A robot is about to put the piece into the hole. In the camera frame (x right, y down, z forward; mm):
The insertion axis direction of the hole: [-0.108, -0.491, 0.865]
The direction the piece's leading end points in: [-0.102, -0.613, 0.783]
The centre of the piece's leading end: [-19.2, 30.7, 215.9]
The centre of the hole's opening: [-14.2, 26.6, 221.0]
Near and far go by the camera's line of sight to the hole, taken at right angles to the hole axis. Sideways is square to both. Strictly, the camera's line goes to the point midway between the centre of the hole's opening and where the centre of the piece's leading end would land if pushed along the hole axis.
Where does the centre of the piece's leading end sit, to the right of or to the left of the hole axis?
Left
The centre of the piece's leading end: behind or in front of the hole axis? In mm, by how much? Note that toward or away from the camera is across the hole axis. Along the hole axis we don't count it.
1 mm behind
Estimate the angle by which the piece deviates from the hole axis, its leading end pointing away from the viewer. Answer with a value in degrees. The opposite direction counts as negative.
-8.4
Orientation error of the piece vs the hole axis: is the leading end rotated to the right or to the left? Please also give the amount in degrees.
0.5 degrees right
